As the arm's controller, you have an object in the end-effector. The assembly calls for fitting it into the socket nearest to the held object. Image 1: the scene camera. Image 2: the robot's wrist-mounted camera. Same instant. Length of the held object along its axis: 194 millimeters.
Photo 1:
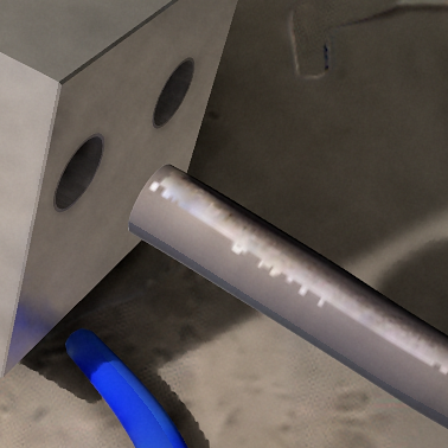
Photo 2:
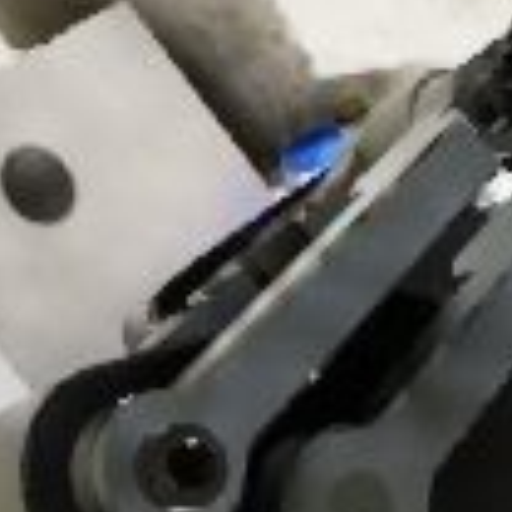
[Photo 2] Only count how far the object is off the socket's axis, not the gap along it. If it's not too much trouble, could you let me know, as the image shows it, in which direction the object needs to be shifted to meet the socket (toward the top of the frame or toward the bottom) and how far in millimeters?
Toward the top of the frame, 1.6 mm
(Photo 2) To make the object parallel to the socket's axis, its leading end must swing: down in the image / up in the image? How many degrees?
up, 3.0°
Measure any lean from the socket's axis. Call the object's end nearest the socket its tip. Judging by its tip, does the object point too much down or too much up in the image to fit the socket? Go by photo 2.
down
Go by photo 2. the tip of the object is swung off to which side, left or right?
left
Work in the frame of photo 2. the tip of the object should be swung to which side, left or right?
right
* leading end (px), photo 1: x=147, y=197
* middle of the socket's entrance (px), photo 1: x=79, y=173
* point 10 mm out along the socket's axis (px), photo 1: x=116, y=193
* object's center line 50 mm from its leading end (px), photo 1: x=342, y=314
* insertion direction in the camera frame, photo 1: [-0.85, -0.46, 0.25]
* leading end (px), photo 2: x=182, y=324
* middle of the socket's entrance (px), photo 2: x=159, y=342
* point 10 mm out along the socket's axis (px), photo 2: x=178, y=330
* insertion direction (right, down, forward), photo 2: [-0.61, 0.41, 0.67]
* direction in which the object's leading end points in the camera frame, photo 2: [-0.65, 0.44, 0.62]
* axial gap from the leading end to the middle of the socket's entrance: 0.0173 m
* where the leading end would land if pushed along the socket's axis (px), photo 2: x=150, y=346
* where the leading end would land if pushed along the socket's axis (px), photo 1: x=83, y=162
